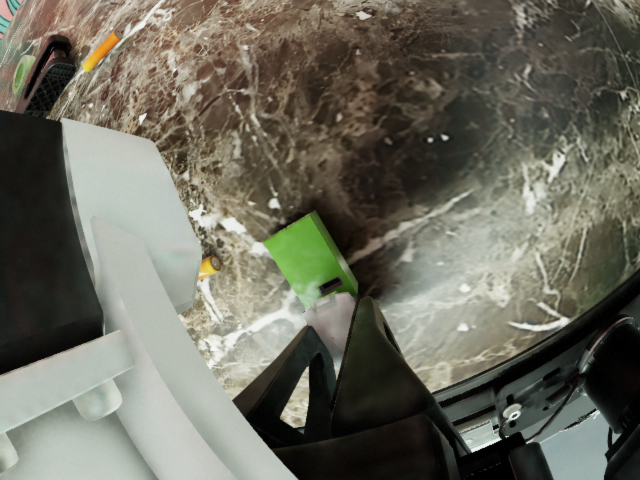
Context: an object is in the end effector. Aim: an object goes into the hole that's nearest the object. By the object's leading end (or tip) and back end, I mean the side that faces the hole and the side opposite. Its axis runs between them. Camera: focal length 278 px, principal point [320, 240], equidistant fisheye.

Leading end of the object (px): [327, 296]
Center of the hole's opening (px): [330, 285]
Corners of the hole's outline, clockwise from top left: [318, 286], [338, 277], [342, 284], [322, 294]
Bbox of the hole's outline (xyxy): [318, 277, 342, 294]
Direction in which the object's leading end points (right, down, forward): [0.16, -0.23, 0.96]
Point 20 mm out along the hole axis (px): [324, 304]
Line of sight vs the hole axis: 25 deg
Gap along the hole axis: 5.9 mm
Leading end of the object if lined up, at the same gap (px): [328, 290]
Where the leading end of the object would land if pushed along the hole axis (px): [329, 291]
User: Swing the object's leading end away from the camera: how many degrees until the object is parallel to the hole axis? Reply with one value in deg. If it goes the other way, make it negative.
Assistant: -1
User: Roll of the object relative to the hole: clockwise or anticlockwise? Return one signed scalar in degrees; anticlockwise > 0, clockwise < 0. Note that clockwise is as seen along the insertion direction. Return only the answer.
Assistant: 0
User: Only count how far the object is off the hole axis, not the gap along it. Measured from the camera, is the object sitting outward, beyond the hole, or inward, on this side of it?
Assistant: Outward
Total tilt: 1 deg
